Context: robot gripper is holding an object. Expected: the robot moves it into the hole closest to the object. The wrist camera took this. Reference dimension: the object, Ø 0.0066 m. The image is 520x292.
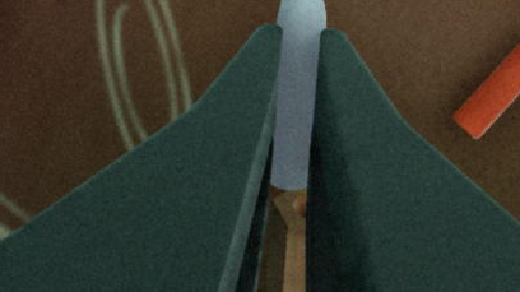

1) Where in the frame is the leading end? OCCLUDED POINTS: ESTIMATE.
(289, 180)

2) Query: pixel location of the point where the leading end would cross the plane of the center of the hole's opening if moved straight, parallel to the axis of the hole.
(285, 229)

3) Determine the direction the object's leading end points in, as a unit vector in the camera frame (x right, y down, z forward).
[-0.08, 0.97, 0.24]

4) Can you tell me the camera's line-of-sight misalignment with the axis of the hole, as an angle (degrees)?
55 deg

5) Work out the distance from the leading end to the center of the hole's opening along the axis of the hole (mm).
8.3 mm

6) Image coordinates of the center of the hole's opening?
(318, 206)

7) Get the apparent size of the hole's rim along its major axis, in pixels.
50 px

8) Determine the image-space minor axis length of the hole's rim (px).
30 px

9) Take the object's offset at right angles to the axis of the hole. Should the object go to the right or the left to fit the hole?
It should go to the right.

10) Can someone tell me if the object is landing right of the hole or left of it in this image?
It's landing left of it.

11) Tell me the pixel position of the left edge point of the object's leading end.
(265, 179)

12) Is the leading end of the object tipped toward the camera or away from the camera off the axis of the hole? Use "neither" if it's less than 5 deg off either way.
Toward

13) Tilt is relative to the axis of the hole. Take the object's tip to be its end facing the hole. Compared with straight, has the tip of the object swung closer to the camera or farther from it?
closer

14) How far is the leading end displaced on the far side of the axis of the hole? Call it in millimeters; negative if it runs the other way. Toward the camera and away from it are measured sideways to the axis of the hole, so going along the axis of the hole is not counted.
-6.1

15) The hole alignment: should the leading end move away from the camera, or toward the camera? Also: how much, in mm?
Away, 6.1 mm
